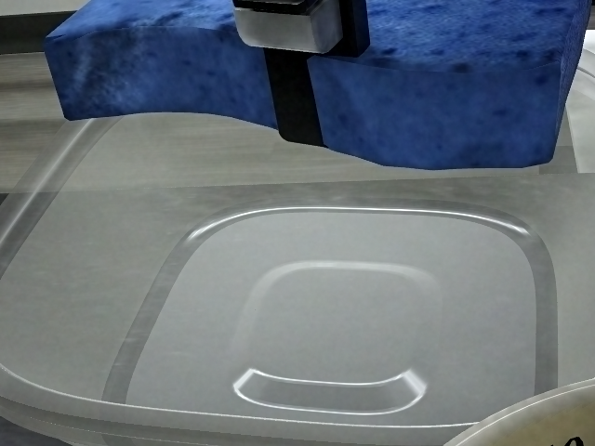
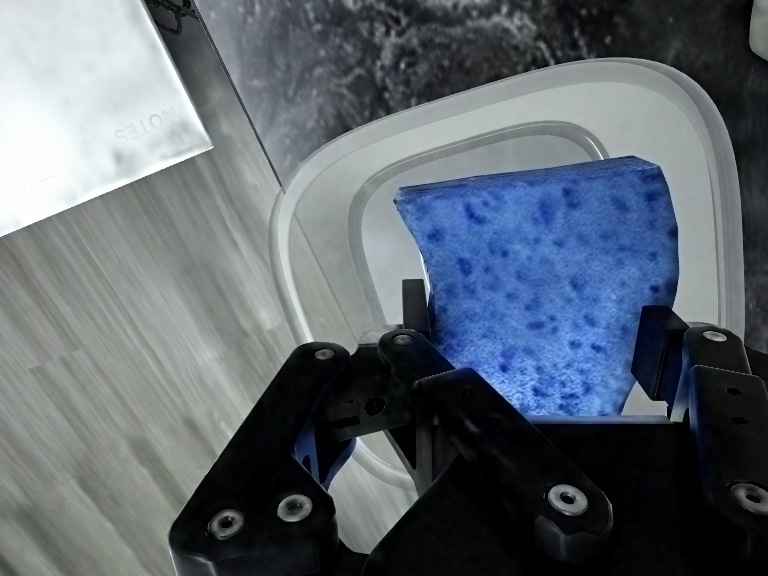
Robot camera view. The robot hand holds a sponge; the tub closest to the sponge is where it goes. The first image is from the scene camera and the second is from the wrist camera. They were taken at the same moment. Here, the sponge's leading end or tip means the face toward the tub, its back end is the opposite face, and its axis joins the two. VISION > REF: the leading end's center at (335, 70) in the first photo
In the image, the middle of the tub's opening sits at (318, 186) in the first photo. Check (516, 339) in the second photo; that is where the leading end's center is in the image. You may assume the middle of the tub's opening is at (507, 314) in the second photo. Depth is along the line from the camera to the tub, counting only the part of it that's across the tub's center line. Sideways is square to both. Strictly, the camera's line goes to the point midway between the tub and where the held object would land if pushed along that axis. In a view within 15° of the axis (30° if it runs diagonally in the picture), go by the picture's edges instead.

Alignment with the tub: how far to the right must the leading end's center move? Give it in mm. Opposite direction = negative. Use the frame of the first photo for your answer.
-8

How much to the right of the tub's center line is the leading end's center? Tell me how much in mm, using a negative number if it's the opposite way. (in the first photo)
+8

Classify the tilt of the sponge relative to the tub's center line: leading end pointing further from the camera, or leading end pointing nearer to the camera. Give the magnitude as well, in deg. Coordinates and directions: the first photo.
Nearer, 1 deg

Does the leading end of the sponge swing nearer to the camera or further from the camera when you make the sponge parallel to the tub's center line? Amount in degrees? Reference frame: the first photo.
Further, 1 deg

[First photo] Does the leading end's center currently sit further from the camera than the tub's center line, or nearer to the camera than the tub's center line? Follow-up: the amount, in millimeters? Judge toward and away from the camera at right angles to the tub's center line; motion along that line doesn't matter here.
Nearer, 1 mm

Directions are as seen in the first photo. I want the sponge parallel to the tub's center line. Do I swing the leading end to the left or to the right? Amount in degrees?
0 deg

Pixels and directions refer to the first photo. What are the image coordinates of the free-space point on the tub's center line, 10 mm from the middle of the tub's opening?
(314, 155)

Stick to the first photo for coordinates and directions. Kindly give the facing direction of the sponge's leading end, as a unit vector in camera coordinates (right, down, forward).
[0.13, 0.80, 0.59]

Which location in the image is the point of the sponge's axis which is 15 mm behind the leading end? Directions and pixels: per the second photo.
(524, 363)

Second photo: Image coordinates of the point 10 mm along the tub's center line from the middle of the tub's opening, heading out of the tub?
(511, 325)

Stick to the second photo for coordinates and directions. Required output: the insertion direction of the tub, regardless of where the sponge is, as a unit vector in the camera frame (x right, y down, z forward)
[0.06, -0.39, 0.92]

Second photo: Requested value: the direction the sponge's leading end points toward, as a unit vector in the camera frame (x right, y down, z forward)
[0.06, -0.40, 0.91]

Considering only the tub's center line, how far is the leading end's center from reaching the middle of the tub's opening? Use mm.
35 mm

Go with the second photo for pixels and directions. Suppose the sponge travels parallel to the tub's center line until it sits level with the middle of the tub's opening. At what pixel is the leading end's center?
(500, 297)

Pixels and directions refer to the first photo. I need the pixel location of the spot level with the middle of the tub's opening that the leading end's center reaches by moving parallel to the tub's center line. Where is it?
(347, 184)

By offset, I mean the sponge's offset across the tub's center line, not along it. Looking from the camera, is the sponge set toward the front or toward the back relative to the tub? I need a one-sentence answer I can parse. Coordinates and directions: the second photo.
It is set toward the front.
